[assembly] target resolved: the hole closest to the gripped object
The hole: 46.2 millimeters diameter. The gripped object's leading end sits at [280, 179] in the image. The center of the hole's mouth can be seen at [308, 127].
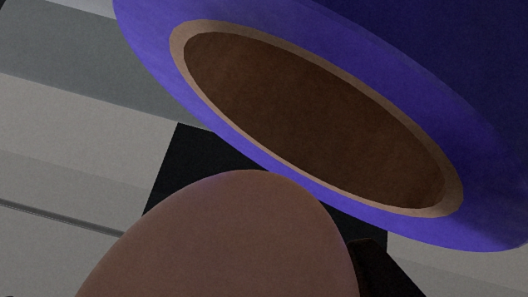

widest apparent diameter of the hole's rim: 300 px
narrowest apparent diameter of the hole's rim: 99 px
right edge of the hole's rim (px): [436, 204]
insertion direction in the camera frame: [0.51, -0.81, 0.30]
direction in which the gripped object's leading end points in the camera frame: [0.35, -0.86, 0.37]
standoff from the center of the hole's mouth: 9.4 mm
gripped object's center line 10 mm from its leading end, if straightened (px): [247, 234]
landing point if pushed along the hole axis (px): [310, 130]
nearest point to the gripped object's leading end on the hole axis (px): [278, 176]
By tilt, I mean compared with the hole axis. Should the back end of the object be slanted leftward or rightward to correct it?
It should be slanted leftward.
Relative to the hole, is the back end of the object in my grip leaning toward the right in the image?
Yes
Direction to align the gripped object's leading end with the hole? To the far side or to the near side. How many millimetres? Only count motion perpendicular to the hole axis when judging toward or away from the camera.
0.6 mm to the near side
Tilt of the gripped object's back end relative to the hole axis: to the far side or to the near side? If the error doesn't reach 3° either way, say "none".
near side
